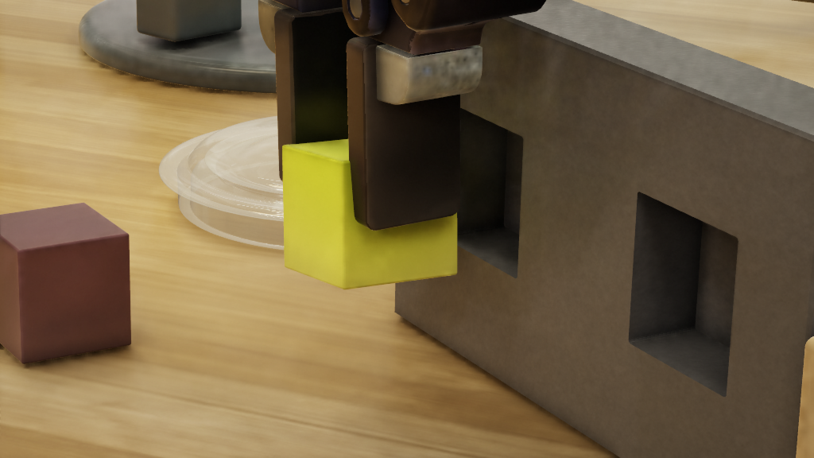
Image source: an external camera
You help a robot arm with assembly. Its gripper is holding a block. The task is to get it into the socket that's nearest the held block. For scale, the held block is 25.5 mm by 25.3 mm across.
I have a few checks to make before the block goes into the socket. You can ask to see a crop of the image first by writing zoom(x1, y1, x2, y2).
zoom(250, 50, 560, 360)
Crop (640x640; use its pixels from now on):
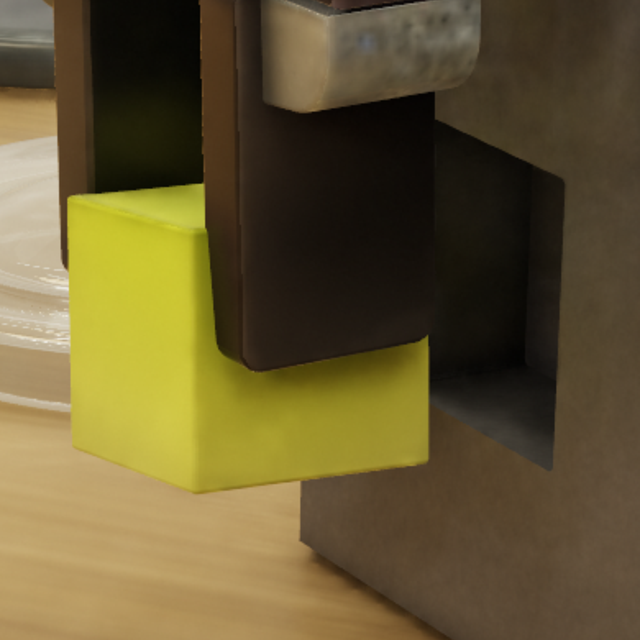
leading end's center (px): [363, 315]
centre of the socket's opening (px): [478, 286]
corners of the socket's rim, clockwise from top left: [405, 105], [565, 180], [552, 473], [396, 385]
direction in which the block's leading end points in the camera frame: [0.86, -0.10, 0.50]
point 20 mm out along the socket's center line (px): [306, 312]
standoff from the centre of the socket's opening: 15 mm
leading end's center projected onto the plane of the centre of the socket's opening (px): [489, 296]

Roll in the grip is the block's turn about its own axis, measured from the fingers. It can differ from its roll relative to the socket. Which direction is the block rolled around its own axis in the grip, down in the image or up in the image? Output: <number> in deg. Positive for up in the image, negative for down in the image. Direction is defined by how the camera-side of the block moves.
6

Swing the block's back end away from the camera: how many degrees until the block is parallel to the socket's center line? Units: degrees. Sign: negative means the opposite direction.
1

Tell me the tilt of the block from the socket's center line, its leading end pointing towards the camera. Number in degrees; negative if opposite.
-1

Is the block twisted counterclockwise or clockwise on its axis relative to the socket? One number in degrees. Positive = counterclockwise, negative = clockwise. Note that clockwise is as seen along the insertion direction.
7

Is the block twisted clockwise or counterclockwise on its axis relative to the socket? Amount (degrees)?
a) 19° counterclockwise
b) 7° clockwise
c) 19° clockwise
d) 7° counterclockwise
d

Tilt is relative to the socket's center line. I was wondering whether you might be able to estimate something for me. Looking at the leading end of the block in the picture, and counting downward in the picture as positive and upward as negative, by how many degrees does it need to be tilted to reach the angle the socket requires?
-2°

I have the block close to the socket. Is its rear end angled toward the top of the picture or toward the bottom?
Top

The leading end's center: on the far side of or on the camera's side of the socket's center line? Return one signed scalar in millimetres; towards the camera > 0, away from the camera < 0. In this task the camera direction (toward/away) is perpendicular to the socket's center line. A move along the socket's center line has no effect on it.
2

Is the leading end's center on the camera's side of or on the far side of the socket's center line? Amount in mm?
camera's side, 2 mm
